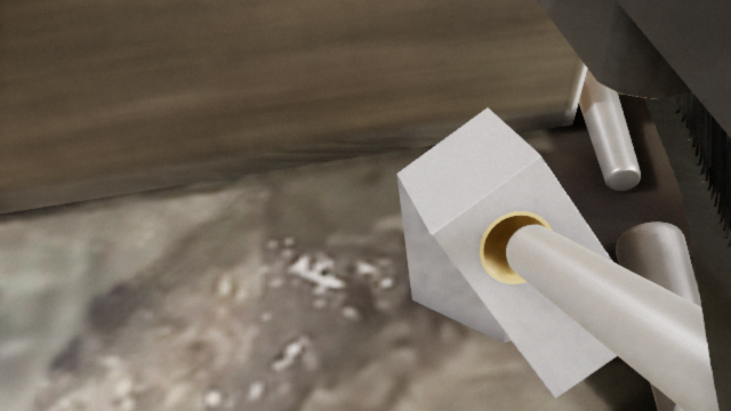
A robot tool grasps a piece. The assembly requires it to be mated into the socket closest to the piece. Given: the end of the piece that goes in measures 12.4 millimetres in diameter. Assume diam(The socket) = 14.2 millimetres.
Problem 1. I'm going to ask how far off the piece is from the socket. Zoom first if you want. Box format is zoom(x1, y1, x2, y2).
zoom(400, 140, 650, 390)
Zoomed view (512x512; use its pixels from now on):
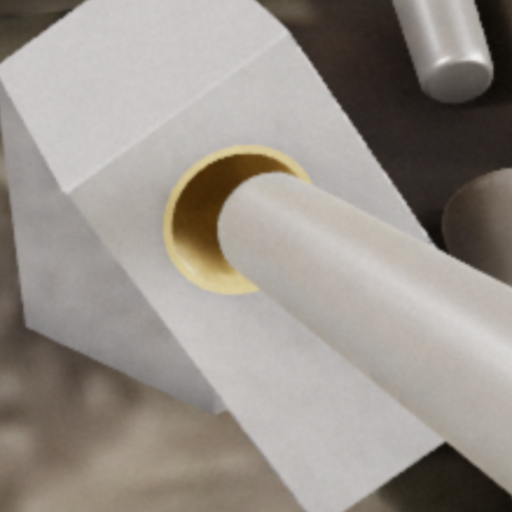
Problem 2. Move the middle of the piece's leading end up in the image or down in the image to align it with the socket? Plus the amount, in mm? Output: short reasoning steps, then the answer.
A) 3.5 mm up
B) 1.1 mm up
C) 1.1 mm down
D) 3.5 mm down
Leading end at (264, 222), socket at (241, 220)
Gap along the axis ≈ 9.5 mm
Pushed straight in, it lands at (237, 188)
Its miss has a component of 32.8 px up in the image
Scale that way ≈ 9.44 px/mm
Offset = 32.8 / 9.44 = 3.5 mm
Answer: D
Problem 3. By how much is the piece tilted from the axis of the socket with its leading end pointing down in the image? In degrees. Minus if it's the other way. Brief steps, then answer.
Leading end at (264, 222)
30 mm back along its center line: (419, 323)
If it were straight, that would be at (371, 355)
The difference has a component of 27.3 px up in the image
At about 11.4 px/mm, that's 27.3 / 11.4 = 2.4 mm
Its tail end leans asin(2.4 / 30) = 5° that way, so its leading end points down in the image
Answer: 5
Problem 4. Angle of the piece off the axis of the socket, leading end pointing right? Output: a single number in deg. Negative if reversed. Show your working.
Leading end at (264, 222)
30 mm back along its center line: (419, 323)
If it were straight, that would be at (371, 355)
The difference has a component of 47.9 px right
At about 11.97 px/mm, that's 47.9 / 11.97 = 4.0 mm
Its tail end leans asin(4.0 / 30) = 8° that way, so its leading end points left
Answer: -8
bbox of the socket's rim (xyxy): [171, 152, 310, 286]
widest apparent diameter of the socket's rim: 143 px
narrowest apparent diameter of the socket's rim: 128 px
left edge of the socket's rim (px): (171, 223)
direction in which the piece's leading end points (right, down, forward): [-0.26, -0.23, 0.94]
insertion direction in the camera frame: [-0.13, -0.32, 0.94]
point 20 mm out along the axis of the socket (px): (302, 299)
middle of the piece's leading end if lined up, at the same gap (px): (268, 256)
